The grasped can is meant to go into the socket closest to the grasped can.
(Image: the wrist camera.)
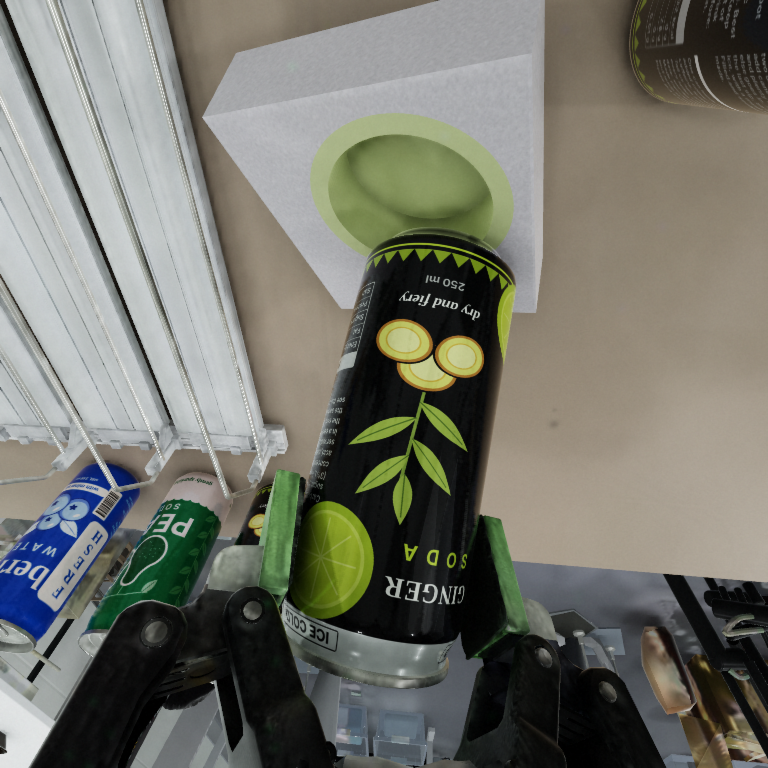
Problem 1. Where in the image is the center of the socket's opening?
[408, 209]
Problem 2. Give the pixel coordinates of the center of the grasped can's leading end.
[442, 263]
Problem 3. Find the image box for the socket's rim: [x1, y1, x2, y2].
[328, 134, 492, 263]
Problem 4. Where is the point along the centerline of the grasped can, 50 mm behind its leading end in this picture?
[416, 385]
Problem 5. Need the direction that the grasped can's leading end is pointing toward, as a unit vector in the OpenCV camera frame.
[0.22, -0.94, 0.25]
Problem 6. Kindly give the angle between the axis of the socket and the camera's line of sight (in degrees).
48°
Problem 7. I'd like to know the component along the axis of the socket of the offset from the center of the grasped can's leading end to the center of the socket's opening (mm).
7 mm
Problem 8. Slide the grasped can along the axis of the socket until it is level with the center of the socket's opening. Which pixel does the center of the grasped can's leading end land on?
[445, 249]
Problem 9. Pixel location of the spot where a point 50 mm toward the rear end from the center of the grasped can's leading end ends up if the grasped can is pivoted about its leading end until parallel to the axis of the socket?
[416, 381]
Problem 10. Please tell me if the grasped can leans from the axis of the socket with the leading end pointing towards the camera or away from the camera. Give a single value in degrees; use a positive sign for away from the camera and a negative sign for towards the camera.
-6
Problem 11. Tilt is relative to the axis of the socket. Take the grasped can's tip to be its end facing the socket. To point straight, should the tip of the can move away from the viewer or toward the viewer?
away
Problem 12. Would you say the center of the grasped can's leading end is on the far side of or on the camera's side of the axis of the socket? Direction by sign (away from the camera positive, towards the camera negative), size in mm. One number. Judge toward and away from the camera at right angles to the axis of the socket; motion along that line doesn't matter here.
+17
